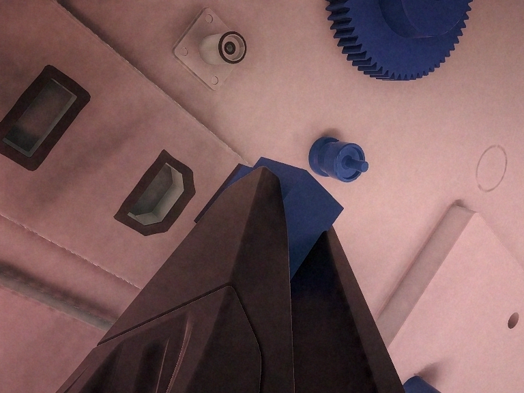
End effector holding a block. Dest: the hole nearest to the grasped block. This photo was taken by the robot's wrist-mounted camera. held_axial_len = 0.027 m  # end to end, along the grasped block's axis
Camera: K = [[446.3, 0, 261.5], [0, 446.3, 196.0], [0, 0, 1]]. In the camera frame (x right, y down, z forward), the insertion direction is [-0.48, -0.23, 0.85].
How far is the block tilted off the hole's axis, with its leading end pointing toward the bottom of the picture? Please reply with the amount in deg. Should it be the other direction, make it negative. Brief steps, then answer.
Leading end at (228, 201)
20 mm back along its center line: (272, 225)
If it were straight, that would be at (272, 227)
The difference has a component of 2.0 px toward the top of the picture
At about 4.95 px/mm, that's 2.0 / 4.95 = 0.4 mm
Its tail end leans asin(0.4 / 20) = 1° that way, so its leading end points toward the bottom of the picture
So: 1
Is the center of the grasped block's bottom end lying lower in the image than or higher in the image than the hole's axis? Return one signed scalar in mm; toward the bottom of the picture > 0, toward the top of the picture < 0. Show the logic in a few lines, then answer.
Leading end at (228, 201), hole at (160, 197)
Gap along the axis ≈ 33.1 mm
Pushed straight in, it lands at (181, 174)
Its miss has a component of 20.8 px toward the top of the picture
Scale that way ≈ 3.35 px/mm
Offset = 20.8 / 3.35 = 6.2 mm
So: -6.2
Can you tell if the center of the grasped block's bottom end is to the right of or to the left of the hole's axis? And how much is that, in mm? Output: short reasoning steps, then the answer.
Leading end at (228, 201), hole at (160, 197)
Gap along the axis ≈ 33.1 mm
Pushed straight in, it lands at (181, 174)
Its miss has a component of 22.2 px to the right
Scale that way ≈ 3.37 px/mm
Offset = 22.2 / 3.37 = 6.6 mm
So: right, 6.6 mm
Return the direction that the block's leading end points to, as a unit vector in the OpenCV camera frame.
[-0.49, -0.21, 0.85]
